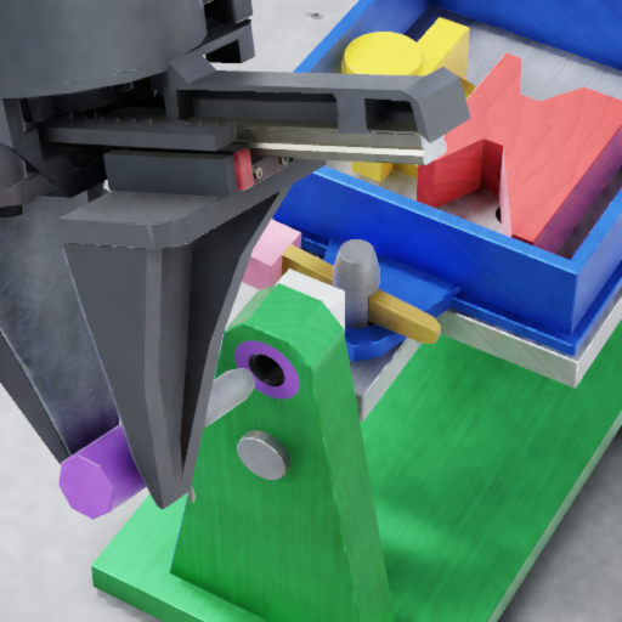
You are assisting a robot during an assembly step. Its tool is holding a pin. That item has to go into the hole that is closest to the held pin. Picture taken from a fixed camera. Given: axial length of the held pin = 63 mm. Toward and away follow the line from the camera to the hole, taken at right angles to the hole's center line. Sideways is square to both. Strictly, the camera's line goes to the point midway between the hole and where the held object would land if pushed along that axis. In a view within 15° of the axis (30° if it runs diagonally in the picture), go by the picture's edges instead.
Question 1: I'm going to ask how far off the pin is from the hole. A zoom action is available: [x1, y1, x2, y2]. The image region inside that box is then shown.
[170, 300, 340, 470]
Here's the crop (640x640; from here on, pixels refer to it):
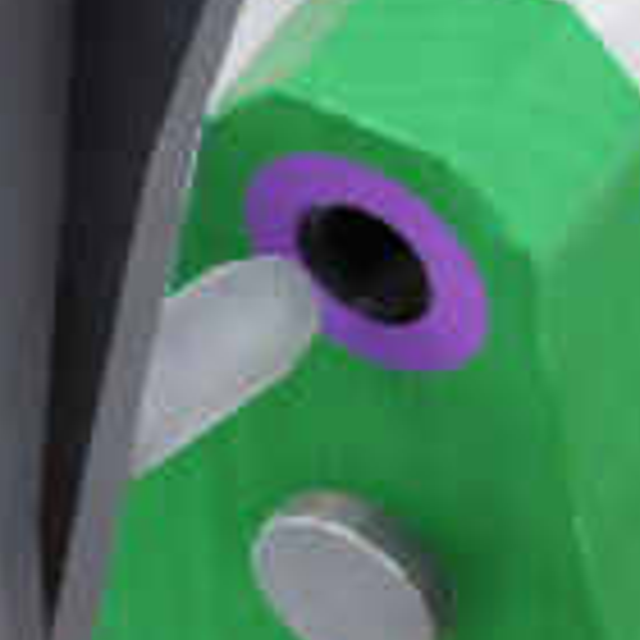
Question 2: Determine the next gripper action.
Tilt the pin's rear end 12 degrees to the right and 16 degrees away from the viewer, pivoting on its leading end. Move the pin 2.7 mm to the right and 2.6 mm away from the viewer. Then slide it straight in.
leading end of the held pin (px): (282, 299)
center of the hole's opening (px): (364, 262)
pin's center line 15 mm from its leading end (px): (150, 388)
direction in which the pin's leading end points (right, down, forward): [0.51, -0.34, 0.79]
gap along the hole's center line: 8.0 mm
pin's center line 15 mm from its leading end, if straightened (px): (159, 457)
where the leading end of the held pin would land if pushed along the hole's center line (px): (346, 217)
